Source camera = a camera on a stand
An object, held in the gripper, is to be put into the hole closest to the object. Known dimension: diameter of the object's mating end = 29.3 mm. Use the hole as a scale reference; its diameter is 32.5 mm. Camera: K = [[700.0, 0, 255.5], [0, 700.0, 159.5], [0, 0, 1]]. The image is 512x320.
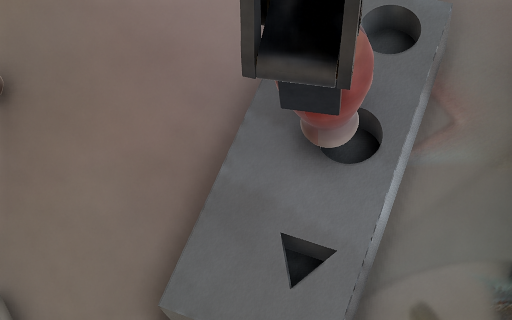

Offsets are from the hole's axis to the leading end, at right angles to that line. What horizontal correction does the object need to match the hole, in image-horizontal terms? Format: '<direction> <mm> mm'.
right 9 mm
